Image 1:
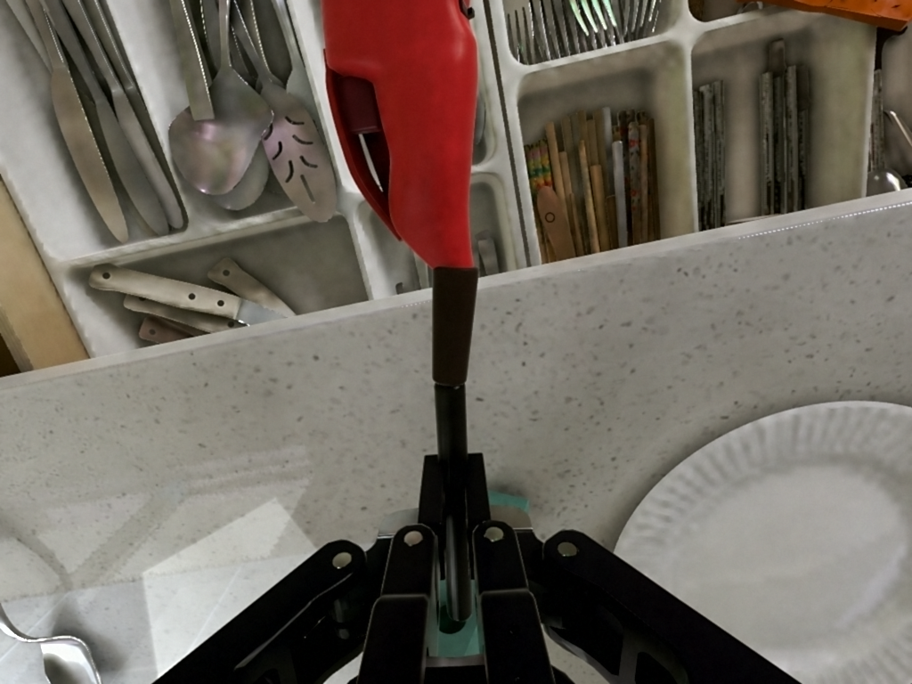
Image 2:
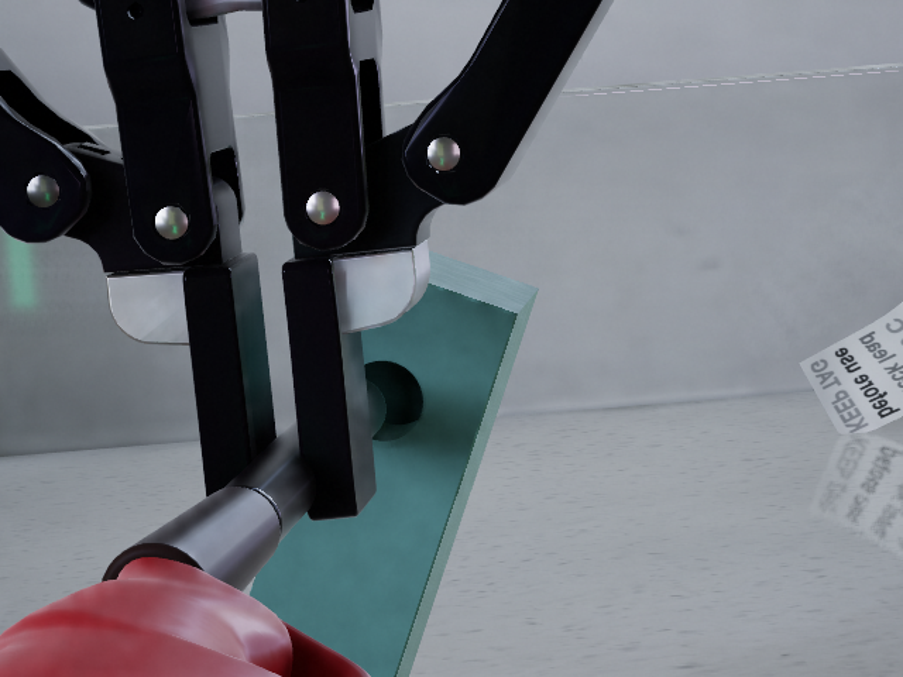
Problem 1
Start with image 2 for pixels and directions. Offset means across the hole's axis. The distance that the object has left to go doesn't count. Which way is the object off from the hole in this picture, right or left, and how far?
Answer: Left, 4.1 mm
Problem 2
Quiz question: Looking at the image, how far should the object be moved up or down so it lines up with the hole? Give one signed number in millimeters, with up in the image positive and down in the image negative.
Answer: +0.7 mm
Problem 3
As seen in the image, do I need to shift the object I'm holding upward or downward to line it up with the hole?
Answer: upward
